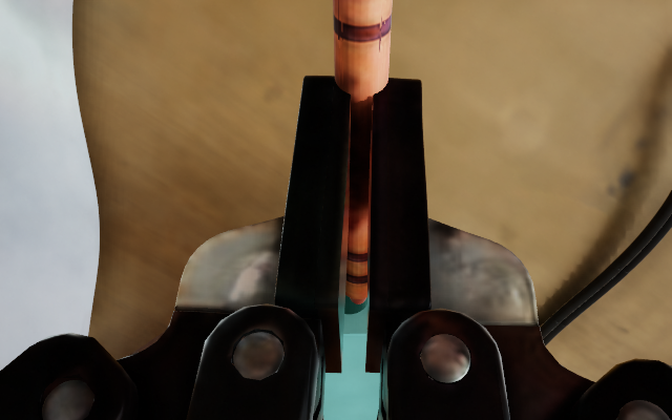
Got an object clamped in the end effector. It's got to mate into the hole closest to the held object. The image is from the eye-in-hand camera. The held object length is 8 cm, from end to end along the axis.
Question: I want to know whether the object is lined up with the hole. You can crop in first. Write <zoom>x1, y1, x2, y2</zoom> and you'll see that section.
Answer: <zoom>300, 200, 460, 360</zoom>
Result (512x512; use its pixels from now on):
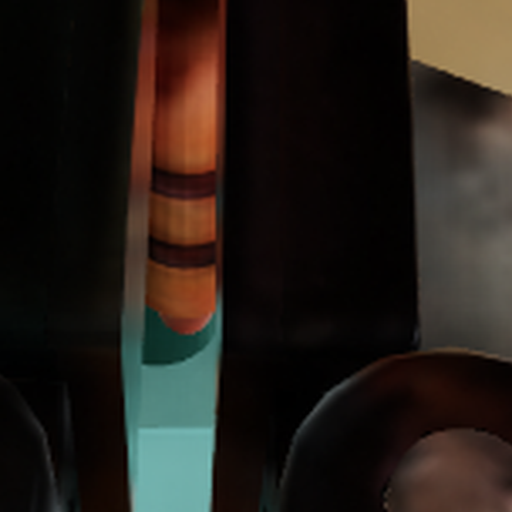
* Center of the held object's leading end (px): (185, 316)
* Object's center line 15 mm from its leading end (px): (187, 166)
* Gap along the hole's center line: 2.0 mm
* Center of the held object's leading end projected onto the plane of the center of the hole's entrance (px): (183, 334)
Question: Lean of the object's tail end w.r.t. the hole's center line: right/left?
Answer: Left
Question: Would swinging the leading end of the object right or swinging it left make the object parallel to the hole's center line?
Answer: Left
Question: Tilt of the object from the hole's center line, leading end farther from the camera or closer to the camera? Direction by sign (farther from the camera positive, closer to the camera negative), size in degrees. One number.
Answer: 1
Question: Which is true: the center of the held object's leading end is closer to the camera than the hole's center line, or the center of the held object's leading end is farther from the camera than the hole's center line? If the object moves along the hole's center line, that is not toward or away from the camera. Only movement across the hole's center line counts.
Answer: Closer
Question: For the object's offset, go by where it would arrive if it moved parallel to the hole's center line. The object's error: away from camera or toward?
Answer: Toward the camera.
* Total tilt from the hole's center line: 4°
